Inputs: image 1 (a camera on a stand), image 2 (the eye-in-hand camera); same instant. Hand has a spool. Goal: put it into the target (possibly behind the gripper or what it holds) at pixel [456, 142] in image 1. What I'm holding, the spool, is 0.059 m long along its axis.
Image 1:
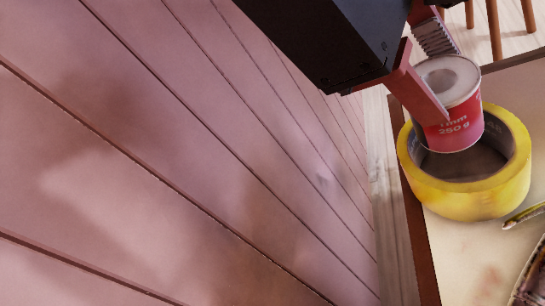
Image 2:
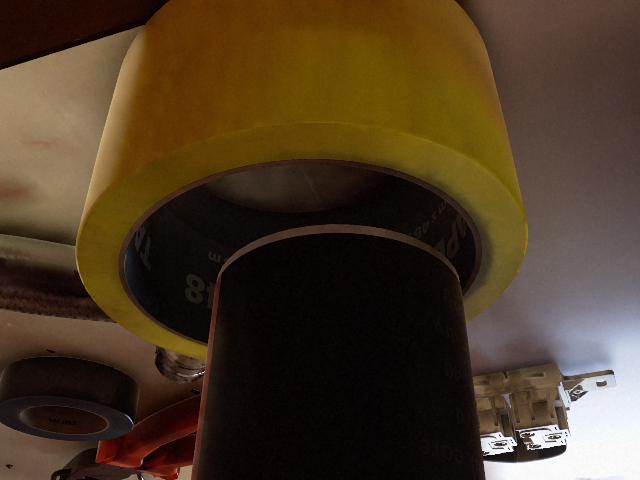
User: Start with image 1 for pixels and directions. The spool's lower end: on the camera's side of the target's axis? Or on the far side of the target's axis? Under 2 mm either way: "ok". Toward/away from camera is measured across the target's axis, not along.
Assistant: far side
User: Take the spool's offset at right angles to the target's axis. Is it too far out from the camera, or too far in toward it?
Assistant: Too far out from the camera, 10.3 mm.
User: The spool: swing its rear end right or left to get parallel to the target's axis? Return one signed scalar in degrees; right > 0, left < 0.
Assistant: 0
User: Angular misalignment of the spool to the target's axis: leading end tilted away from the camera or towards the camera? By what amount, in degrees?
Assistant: away, 1°
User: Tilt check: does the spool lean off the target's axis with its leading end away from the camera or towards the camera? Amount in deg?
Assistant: away, 1°
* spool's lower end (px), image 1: (448, 128)
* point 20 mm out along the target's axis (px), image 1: (453, 127)
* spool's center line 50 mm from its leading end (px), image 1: (439, 88)
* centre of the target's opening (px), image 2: (296, 280)
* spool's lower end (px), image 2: (337, 295)
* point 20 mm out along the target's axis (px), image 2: (294, 362)
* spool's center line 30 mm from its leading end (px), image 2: (337, 435)
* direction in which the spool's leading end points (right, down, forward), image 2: [0.02, -0.82, 0.57]
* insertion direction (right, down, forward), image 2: [0.00, -0.82, 0.57]
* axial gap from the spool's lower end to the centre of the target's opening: 7.4 mm
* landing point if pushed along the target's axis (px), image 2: (336, 266)
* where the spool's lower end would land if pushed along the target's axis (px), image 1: (450, 133)
